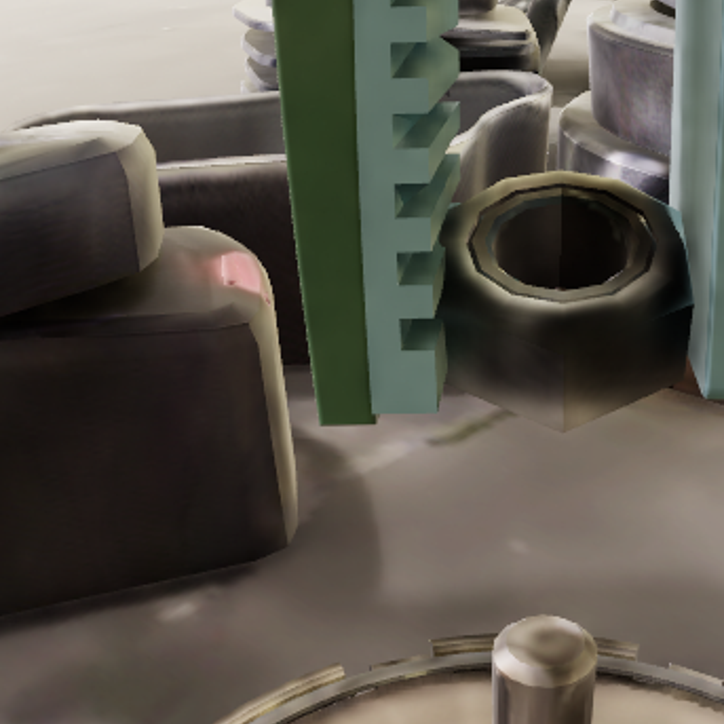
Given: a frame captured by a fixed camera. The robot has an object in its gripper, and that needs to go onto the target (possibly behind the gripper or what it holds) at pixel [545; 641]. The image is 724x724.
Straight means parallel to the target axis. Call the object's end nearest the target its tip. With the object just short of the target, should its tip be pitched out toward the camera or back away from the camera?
Out toward the camera

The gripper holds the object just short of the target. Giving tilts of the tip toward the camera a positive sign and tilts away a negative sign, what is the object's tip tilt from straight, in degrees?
-17.6°
